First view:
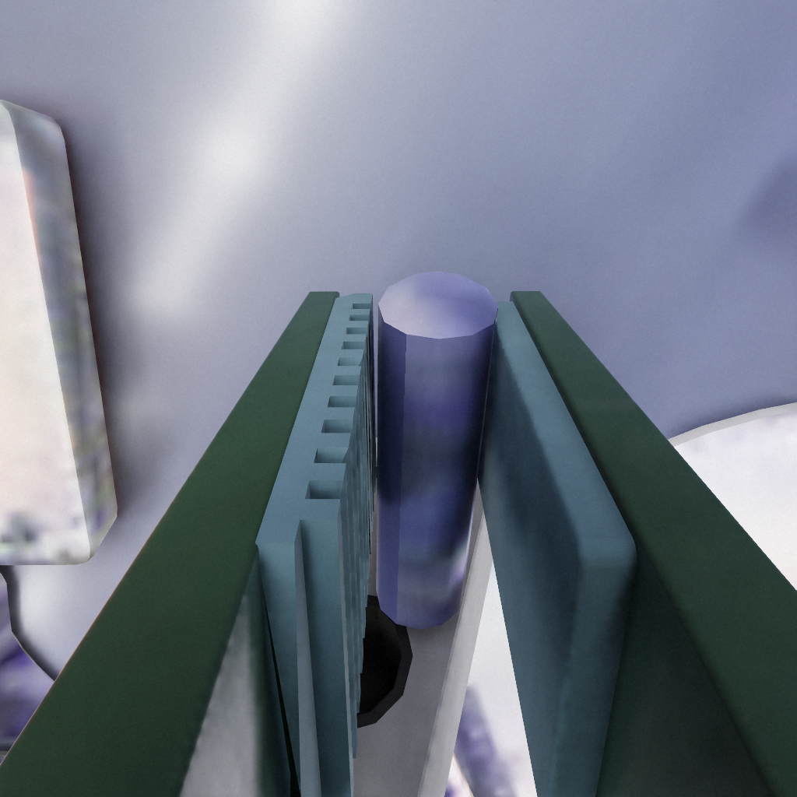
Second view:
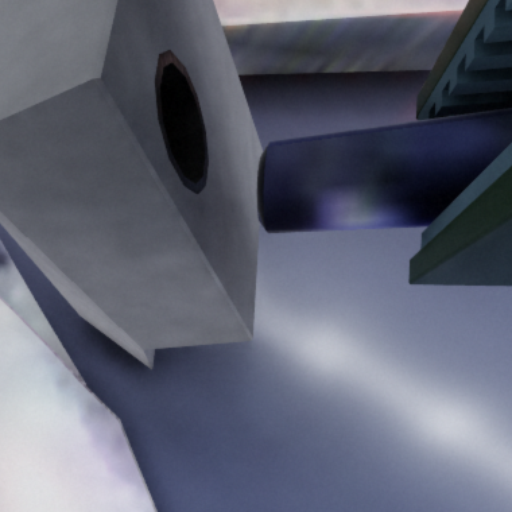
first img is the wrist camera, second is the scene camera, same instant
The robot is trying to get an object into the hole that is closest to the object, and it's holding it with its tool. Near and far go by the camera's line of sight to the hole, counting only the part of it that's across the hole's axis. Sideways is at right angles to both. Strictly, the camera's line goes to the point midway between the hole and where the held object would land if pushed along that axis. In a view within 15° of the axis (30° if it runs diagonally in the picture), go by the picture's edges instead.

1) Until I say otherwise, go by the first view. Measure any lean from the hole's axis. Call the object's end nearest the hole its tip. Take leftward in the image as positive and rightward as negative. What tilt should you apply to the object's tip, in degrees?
-8°
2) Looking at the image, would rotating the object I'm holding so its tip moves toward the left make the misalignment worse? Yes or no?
Yes
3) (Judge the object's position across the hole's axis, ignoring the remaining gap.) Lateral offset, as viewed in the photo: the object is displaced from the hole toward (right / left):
Right
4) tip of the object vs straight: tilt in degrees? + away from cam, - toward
-7°
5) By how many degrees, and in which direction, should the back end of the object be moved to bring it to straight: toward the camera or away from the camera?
7°, toward the camera
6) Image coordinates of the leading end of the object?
[419, 595]
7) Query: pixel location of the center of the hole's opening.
[345, 656]
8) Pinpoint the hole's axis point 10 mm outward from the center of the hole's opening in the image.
[335, 621]
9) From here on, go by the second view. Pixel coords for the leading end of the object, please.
[260, 189]
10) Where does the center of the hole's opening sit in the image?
[184, 126]
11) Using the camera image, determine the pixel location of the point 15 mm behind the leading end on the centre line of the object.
[380, 179]
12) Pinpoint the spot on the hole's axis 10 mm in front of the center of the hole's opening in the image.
[250, 103]
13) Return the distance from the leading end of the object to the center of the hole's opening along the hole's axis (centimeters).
1.05
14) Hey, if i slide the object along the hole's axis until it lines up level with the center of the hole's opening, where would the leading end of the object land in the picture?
[192, 206]
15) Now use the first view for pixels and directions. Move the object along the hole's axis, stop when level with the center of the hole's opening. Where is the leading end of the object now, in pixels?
[424, 633]
